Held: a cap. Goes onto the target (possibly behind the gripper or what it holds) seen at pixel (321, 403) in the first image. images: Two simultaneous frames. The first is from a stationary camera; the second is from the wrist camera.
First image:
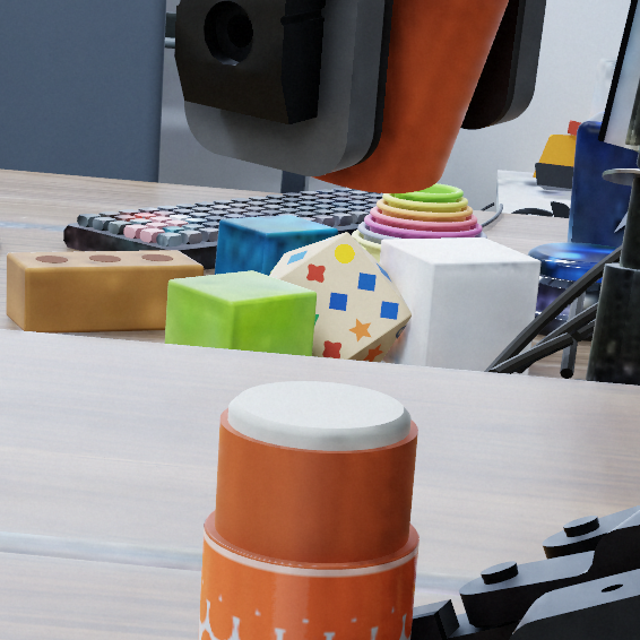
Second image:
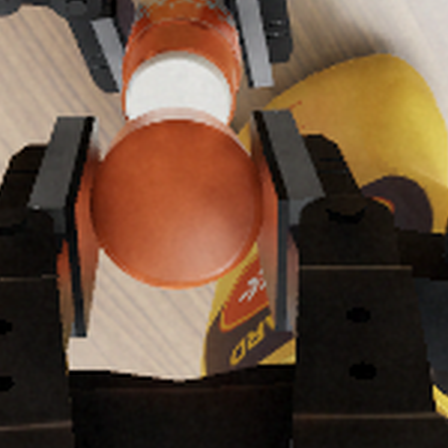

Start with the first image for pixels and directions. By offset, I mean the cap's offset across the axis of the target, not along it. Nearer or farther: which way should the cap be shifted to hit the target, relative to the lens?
Farther

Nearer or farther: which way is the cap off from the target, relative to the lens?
Nearer

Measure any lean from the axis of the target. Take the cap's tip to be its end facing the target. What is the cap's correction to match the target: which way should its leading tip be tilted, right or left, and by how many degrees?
Right, 14 degrees

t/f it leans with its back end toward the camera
true

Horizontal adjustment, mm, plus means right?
1.0 mm

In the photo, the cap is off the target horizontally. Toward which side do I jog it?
The right side

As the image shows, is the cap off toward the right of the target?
No
